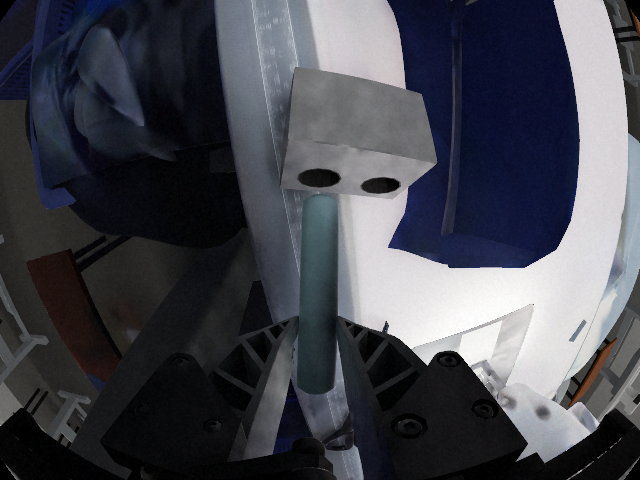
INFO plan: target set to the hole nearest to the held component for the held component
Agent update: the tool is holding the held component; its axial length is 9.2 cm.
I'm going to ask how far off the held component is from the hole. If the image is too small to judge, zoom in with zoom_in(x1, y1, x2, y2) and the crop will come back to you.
zoom_in(230, 150, 410, 330)
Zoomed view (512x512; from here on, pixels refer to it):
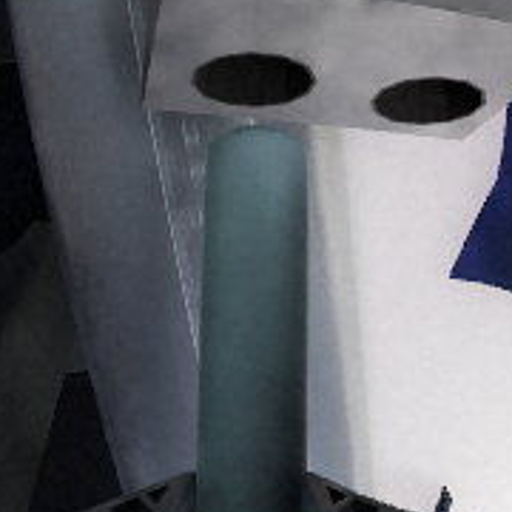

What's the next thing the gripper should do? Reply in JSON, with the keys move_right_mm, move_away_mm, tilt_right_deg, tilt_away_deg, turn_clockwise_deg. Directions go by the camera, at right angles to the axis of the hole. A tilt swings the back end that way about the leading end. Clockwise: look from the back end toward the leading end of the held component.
{"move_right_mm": -0.7, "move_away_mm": -4.8, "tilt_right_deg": 1, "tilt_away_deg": 0, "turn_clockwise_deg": 0}

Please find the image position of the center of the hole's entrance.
(253, 81)

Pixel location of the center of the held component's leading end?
(257, 137)

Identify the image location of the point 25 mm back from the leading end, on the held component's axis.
(254, 279)

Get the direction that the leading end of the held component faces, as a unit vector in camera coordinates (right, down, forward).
[0.02, -0.97, 0.23]

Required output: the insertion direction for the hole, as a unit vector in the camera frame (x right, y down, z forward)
[0.01, -0.97, 0.23]

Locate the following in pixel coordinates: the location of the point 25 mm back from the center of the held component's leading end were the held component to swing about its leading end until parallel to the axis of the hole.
(256, 279)

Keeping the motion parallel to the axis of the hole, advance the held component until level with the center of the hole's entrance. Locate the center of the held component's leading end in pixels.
(258, 93)
